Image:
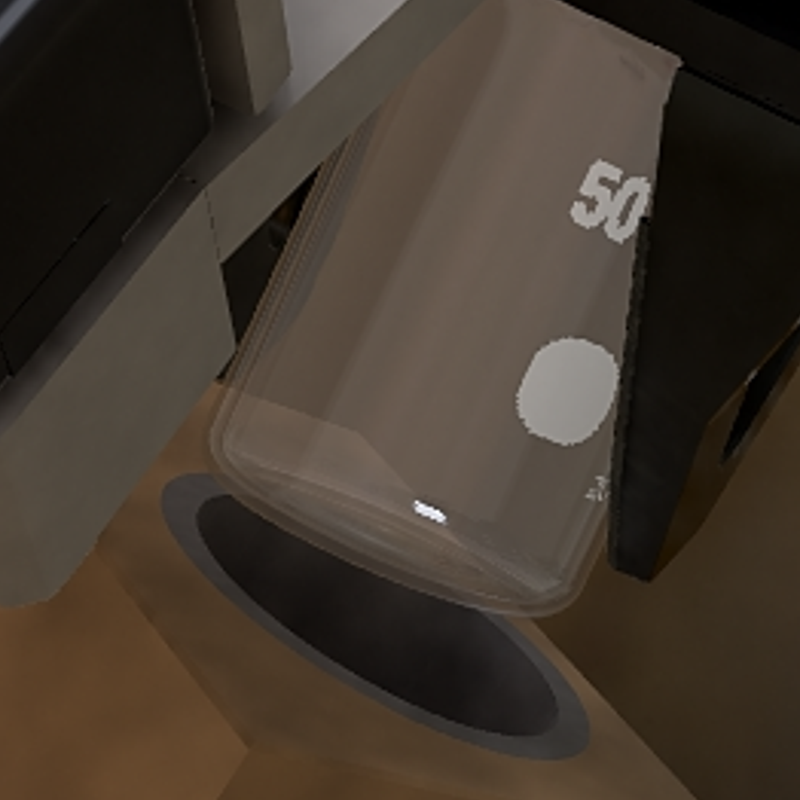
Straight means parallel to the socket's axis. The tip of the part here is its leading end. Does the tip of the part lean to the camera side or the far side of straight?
It leans to the camera side, by 7.1°.
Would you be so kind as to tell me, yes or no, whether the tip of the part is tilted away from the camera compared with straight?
No
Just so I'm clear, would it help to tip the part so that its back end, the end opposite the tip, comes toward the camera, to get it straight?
Yes
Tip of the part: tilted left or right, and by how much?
Right by 8.2°
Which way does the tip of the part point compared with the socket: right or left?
Right
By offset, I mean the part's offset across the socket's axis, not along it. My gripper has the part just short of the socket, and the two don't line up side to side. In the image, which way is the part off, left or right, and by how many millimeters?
Left, 4 mm
